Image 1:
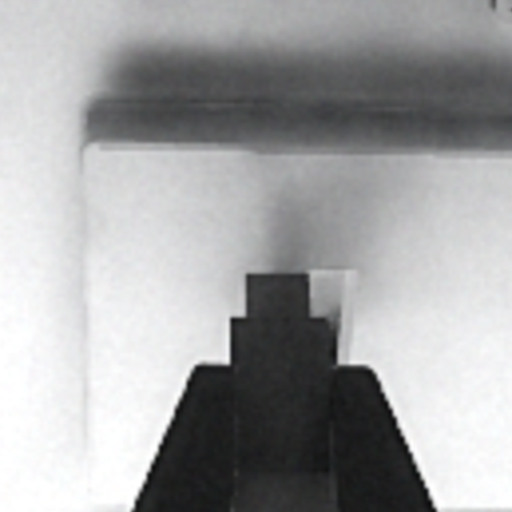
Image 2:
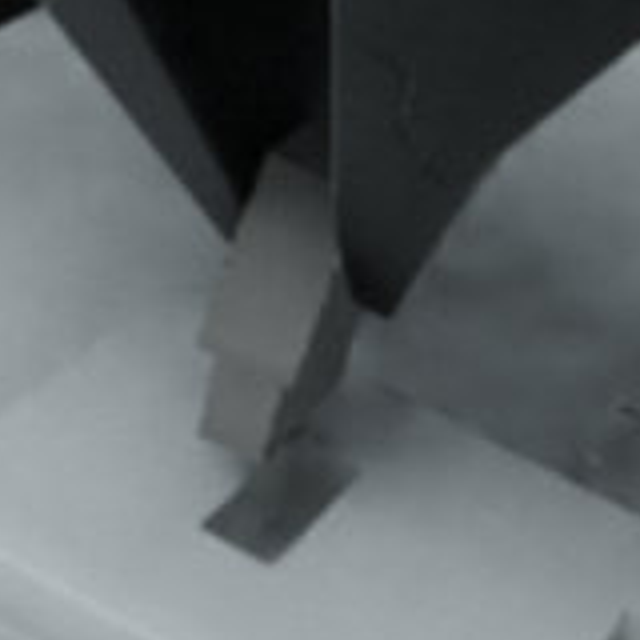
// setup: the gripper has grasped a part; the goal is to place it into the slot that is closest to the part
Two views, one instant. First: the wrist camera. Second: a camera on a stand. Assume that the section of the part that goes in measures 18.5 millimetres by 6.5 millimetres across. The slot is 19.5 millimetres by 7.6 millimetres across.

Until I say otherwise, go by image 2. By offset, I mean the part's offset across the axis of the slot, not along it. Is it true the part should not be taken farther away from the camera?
Yes
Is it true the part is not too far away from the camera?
No
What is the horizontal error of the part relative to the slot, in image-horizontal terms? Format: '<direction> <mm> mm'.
left 3.5 mm
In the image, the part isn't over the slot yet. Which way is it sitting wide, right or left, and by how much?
Left, 3.5 mm
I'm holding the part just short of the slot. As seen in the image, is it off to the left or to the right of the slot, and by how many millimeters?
To the left, 3.5 mm
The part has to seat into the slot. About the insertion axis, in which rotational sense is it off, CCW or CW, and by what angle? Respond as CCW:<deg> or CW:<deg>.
CCW:3
